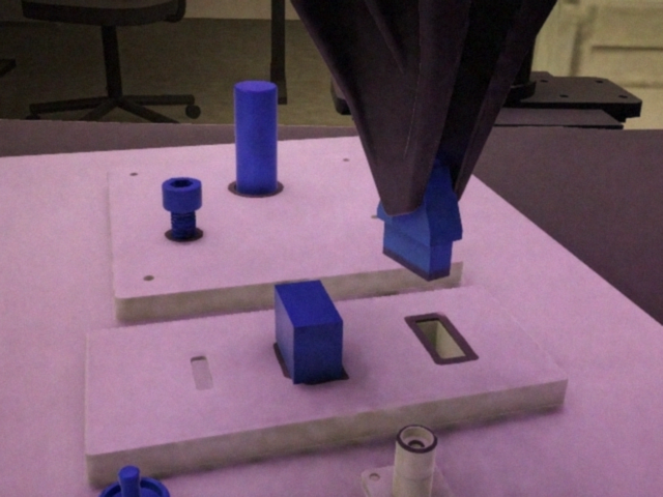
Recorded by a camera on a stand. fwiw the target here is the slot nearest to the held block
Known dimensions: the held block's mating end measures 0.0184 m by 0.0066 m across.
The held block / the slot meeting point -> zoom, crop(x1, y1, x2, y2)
crop(260, 170, 550, 460)
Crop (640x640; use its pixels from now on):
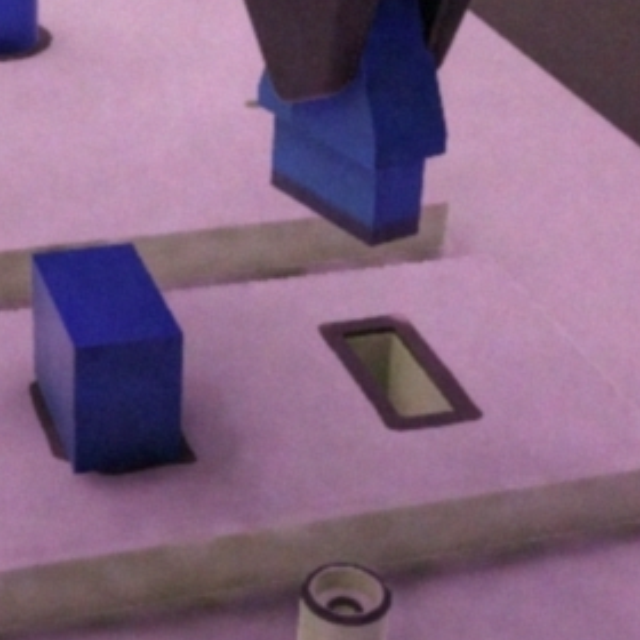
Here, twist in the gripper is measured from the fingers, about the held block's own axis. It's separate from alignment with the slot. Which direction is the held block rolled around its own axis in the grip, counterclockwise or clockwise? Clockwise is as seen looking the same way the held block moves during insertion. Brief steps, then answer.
Across its lower end, its midline runs from [318, 214] to [365, 202]
Square in the fingers, that would run from [317, 213] to [367, 202]
So it's rolled about 4° counterclockwise
Final answer: counterclockwise
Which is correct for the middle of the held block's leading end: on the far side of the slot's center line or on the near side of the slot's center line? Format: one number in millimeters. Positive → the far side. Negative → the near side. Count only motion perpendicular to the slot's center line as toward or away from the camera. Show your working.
Lower end at [342, 208], slot at [397, 369]
Gap along the axis ≈ 26.5 mm
Pushed straight in, it lands at [324, 408]
Its miss has a component of 46.8 px to the near side
Scale that way ≈ 4.58 px/mm
Offset = 46.8 / 4.58 = 10.2 mm
Final answer: -10.2
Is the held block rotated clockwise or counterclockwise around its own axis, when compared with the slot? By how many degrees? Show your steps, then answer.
Across its lower end, its midline runs from [318, 214] to [365, 202]
Matched to the slot, that would run from [314, 211] to [369, 205]
So it's rolled about 16° counterclockwise
Final answer: counterclockwise, 16°
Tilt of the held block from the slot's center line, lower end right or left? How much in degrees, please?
right, 1°
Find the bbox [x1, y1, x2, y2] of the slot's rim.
[339, 325, 459, 418]
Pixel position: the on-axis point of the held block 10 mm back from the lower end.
[348, 124]
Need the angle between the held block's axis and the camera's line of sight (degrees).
65°
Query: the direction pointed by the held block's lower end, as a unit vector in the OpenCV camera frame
[-0.02, 0.91, 0.41]
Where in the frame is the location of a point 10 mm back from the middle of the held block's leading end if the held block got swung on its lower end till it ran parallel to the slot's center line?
[349, 126]
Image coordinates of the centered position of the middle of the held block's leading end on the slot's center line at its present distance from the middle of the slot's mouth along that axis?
[419, 175]
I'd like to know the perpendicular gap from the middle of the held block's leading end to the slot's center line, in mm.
13.1 mm
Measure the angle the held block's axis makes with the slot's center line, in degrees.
2°
